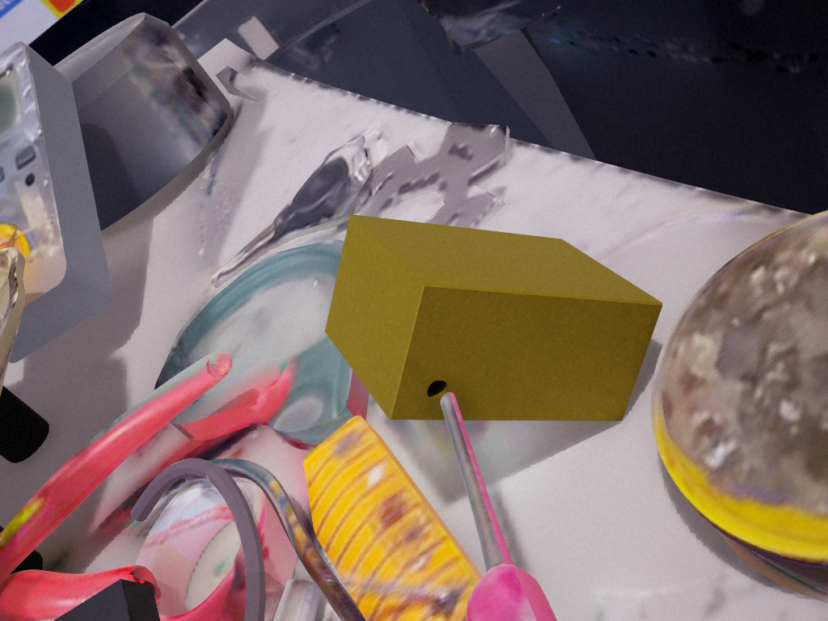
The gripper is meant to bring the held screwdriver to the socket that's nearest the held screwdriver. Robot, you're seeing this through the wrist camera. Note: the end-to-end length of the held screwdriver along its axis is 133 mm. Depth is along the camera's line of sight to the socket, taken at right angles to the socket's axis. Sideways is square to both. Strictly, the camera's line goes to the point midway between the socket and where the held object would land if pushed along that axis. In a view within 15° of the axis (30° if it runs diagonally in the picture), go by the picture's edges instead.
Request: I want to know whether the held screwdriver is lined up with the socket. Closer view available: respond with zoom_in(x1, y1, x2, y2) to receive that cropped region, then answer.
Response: zoom_in(390, 370, 540, 520)
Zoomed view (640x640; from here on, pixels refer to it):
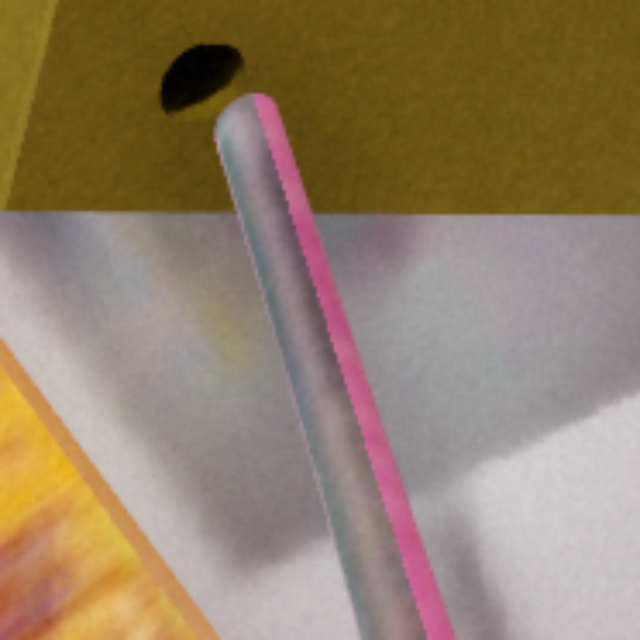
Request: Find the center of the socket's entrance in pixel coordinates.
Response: [202, 82]
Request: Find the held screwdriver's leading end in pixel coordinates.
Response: [245, 121]
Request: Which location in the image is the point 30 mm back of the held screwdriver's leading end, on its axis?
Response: [376, 490]
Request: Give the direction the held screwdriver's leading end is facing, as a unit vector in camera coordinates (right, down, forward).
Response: [-0.18, -0.49, 0.85]
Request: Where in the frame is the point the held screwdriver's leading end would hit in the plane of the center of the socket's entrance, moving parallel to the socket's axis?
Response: [206, 76]
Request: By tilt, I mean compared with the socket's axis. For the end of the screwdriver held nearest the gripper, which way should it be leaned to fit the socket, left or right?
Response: right
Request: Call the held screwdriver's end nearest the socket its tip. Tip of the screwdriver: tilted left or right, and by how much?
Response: Right by 13°
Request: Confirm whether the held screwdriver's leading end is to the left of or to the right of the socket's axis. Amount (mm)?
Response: right, 0.4 mm
